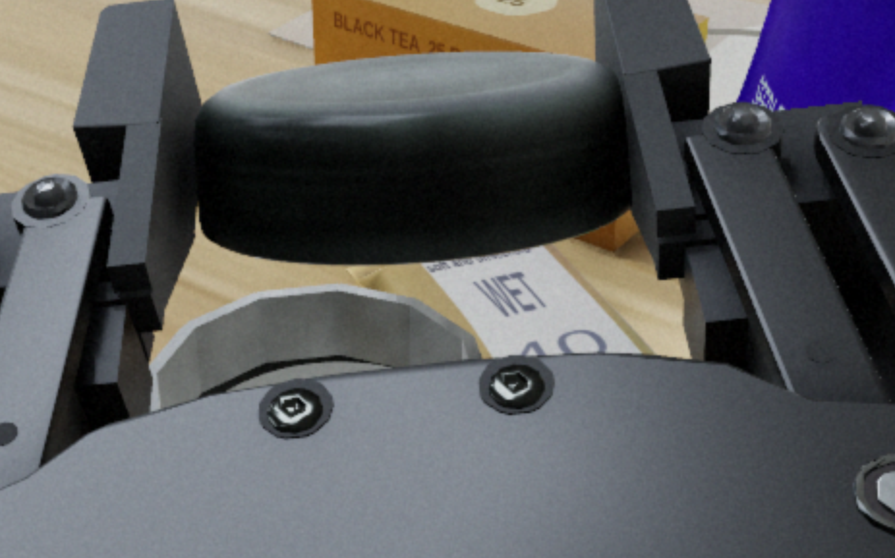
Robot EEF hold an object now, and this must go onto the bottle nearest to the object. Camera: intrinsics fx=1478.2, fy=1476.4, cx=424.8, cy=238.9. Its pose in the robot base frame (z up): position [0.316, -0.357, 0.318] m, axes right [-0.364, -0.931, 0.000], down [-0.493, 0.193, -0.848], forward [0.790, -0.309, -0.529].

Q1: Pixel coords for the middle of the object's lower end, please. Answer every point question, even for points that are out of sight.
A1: (418, 209)
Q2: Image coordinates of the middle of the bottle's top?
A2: (317, 381)
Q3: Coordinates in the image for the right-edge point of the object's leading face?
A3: (634, 192)
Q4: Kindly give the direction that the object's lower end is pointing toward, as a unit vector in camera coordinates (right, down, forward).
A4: [0.07, 0.97, 0.24]
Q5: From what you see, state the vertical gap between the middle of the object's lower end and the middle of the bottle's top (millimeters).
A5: 19
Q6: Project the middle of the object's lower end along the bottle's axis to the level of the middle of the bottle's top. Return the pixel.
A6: (419, 368)
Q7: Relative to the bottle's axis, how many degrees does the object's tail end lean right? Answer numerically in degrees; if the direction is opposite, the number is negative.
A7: -3
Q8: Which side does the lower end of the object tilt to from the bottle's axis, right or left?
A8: right
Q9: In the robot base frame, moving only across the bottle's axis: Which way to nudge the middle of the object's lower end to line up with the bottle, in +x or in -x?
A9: +x
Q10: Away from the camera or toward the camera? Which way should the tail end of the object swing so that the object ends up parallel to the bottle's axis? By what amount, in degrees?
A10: 18° toward
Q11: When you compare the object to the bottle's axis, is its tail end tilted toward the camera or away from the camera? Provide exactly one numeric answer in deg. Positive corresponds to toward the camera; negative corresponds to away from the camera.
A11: -18
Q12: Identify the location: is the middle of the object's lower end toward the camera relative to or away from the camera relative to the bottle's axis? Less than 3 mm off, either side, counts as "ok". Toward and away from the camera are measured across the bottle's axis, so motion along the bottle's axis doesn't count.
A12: ok
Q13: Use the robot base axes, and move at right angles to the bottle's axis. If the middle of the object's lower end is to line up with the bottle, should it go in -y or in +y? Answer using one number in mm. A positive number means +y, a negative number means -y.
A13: 10
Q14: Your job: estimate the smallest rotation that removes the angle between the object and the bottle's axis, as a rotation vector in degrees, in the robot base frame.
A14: [-3, -18, 0]
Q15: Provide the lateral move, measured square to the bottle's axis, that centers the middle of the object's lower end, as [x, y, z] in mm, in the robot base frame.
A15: [1.7, 10.4, 0.0]
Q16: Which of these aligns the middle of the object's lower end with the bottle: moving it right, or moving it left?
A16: left
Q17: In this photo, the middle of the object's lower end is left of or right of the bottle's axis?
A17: right
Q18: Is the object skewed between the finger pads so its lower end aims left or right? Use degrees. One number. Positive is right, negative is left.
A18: -1
